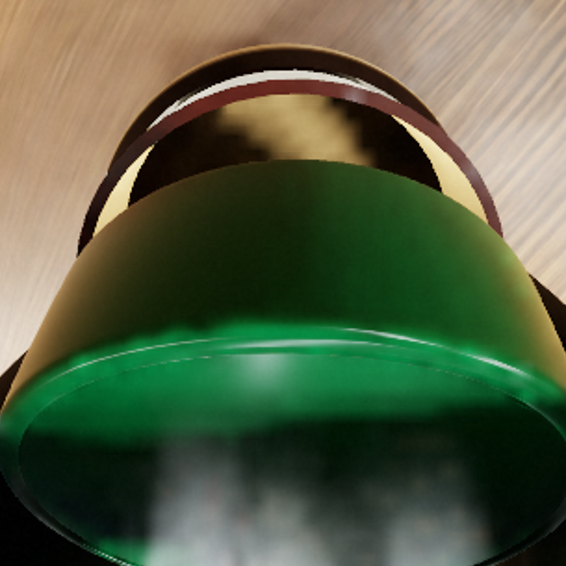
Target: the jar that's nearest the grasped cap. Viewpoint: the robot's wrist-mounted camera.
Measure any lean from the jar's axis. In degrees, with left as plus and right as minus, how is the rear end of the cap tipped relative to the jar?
+5°
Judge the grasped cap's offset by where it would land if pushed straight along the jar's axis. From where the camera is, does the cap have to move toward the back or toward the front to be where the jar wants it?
front
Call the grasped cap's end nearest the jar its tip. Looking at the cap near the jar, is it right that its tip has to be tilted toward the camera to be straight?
No
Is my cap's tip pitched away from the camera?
No.
